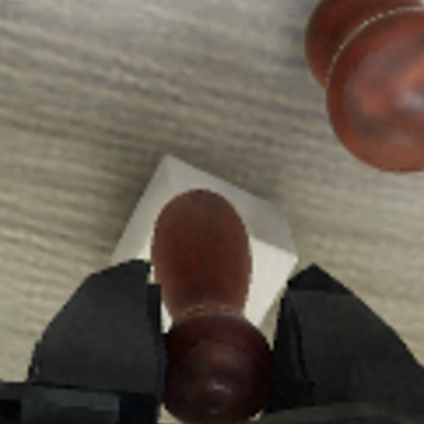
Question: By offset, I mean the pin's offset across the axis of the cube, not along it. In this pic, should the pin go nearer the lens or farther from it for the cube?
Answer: Farther
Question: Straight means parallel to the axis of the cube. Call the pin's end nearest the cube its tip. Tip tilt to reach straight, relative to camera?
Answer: 3° toward the camera.
